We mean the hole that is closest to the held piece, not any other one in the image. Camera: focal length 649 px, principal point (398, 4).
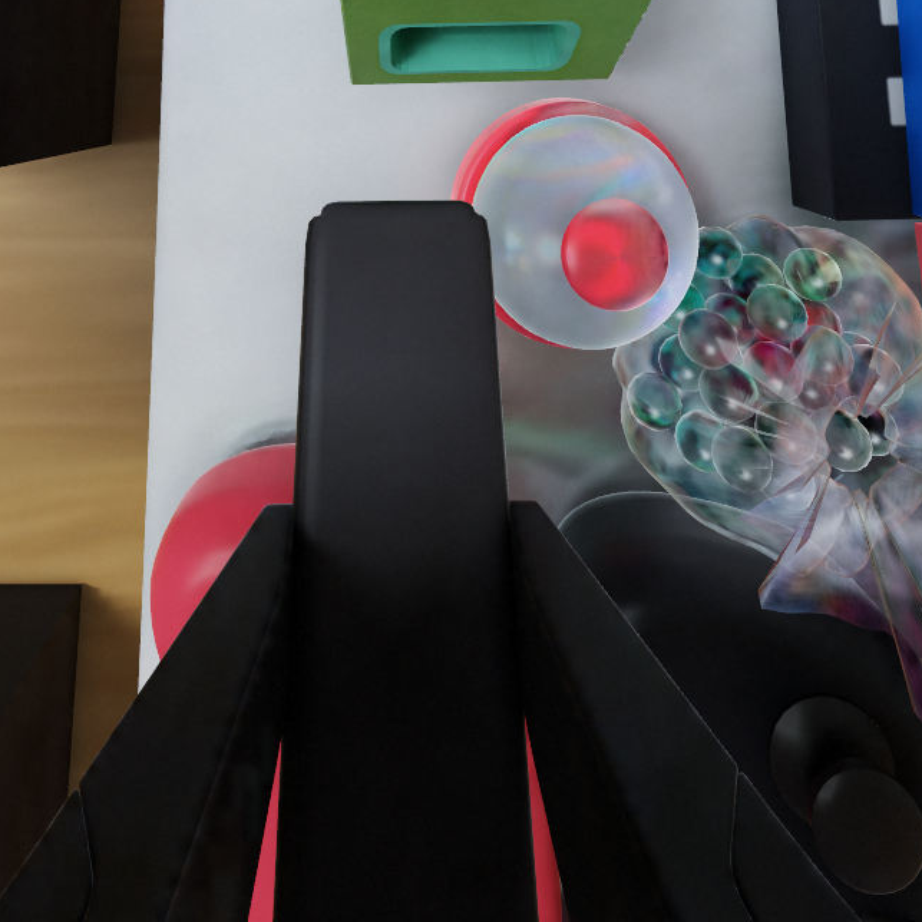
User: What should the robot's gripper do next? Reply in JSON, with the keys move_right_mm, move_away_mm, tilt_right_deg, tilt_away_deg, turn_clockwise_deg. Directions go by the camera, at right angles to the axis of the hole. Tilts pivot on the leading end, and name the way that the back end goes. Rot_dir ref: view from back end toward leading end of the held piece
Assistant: {"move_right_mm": 15.3, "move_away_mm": 0.0, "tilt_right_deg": 1, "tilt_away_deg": -8, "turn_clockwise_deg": -1}
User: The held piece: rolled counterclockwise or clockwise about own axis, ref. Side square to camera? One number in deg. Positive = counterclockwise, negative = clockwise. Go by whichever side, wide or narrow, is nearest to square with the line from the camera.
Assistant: -1
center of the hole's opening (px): (477, 49)
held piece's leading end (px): (397, 203)
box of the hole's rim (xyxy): [389, 23, 573, 72]
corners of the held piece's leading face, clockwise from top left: (320, 198), (475, 196), (467, 208), (326, 209)
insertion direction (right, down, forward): [-0.02, -0.82, 0.57]
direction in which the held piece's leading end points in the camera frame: [-0.01, -0.90, 0.44]
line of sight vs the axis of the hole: 59 degrees
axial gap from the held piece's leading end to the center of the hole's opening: 2.76 cm
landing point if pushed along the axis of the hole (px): (393, 54)
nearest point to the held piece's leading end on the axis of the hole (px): (493, 198)
